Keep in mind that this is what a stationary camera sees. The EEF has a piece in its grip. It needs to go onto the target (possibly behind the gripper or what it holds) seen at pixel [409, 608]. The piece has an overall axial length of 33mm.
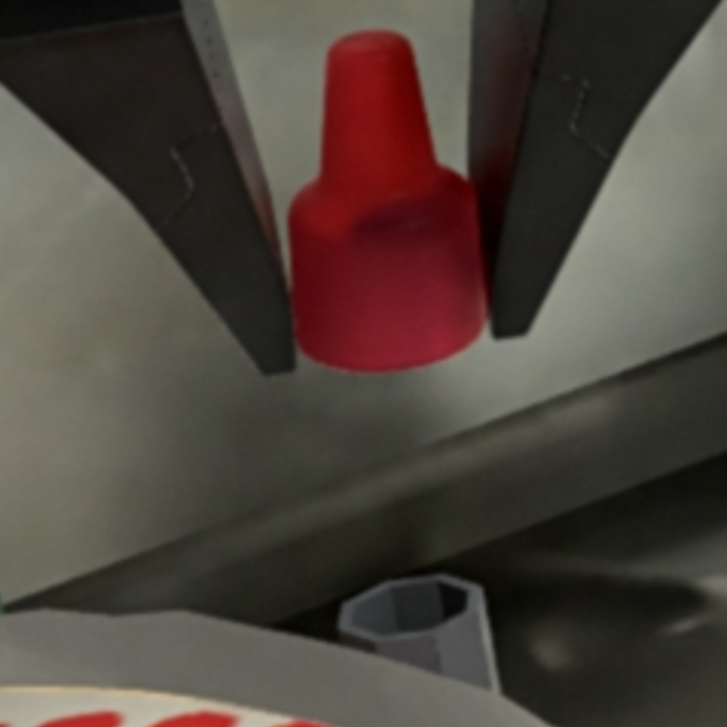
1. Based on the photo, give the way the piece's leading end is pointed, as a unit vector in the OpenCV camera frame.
[0.13, 0.88, 0.45]

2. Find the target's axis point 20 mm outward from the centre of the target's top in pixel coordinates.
(379, 444)

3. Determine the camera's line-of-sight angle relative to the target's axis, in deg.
66

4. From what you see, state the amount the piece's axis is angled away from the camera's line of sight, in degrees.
68

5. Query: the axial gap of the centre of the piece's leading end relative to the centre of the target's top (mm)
34.7

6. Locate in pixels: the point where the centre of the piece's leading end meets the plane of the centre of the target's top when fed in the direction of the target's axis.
(443, 628)

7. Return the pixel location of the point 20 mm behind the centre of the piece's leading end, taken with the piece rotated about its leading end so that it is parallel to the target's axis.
(360, 164)

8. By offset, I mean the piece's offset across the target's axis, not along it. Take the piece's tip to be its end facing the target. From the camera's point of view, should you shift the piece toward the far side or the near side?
The far side

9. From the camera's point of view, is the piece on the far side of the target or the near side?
The near side

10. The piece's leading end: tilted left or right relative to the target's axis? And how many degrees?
3 deg left

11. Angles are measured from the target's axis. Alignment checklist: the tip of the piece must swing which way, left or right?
right
